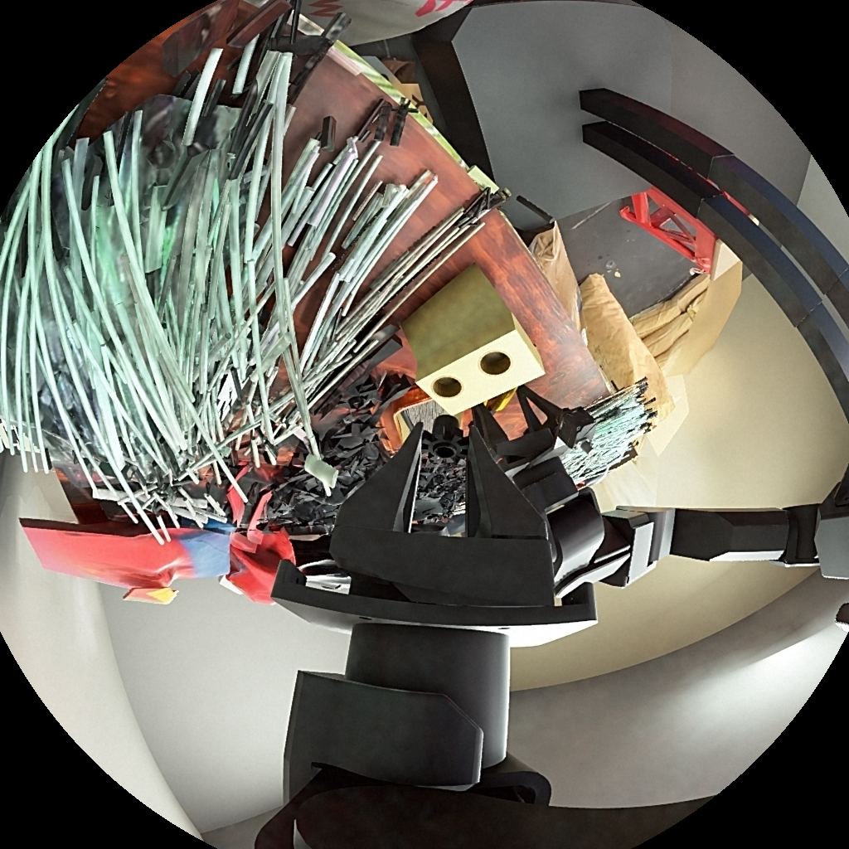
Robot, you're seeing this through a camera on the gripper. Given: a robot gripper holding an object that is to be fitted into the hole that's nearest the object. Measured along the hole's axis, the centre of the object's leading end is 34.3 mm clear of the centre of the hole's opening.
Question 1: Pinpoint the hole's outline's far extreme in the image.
[447, 397]
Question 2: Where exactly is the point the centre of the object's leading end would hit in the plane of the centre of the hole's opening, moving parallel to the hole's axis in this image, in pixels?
[447, 377]
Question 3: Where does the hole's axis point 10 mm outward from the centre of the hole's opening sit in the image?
[446, 399]
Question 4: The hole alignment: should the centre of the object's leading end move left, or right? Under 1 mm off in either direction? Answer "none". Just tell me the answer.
none
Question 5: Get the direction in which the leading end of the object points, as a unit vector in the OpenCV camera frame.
[0.09, -0.78, 0.62]
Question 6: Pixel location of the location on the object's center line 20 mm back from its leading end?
[444, 452]
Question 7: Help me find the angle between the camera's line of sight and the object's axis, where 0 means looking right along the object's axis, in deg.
51°
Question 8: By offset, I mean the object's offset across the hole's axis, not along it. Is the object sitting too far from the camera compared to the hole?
No
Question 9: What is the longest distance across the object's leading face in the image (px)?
26 px
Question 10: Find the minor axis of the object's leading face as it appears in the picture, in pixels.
16 px
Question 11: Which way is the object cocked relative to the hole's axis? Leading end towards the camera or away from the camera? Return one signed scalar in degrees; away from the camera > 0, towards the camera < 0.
0
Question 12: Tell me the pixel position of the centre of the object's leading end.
[446, 421]
